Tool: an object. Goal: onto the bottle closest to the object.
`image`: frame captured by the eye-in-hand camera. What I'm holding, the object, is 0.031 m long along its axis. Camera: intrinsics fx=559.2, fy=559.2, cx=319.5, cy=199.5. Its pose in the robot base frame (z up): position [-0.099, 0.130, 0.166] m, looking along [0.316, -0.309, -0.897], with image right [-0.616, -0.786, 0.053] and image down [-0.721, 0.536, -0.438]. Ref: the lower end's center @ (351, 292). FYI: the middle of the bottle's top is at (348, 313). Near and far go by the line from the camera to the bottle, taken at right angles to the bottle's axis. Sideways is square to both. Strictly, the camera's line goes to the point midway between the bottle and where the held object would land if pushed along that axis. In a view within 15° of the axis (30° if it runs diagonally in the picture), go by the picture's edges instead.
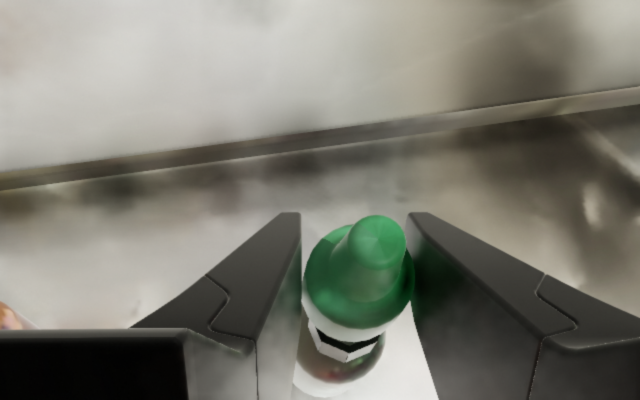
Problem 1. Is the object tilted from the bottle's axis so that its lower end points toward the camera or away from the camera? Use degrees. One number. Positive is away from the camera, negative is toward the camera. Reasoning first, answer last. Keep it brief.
Lower end at (351, 292)
30 mm back along its center line: (367, 238)
If it were straight, that would be at (372, 234)
The difference has a component of 5.1 px toward the camera
At about 6.07 px/mm, that's 5.1 / 6.07 = 0.8 mm
Its tail end leans asin(0.8 / 30) = 2° that way, so its lower end points away from the camera
So: +2
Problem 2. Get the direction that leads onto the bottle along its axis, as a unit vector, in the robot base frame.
[0.00, 0.00, -1.00]
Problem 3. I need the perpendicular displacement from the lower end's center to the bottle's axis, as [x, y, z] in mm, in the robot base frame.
[-2.0, 1.8, 0.0]
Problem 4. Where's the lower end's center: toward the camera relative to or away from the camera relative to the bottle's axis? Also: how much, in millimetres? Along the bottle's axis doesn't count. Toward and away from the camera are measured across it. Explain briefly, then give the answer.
Lower end at (351, 292), bottle at (348, 313)
Gap along the axis ≈ 6.3 mm
Pushed straight on, it lands at (348, 300)
Its miss has a component of 12.0 px away from the camera
Scale that way ≈ 4.67 px/mm
Offset = 12.0 / 4.67 = 2.6 mm
So: 2.6 mm away
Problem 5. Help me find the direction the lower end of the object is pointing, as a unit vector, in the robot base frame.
[0.00, -0.03, -1.00]
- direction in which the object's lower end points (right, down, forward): [-0.03, 0.42, 0.91]
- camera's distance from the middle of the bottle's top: 11.8 cm
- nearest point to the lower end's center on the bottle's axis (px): (351, 305)
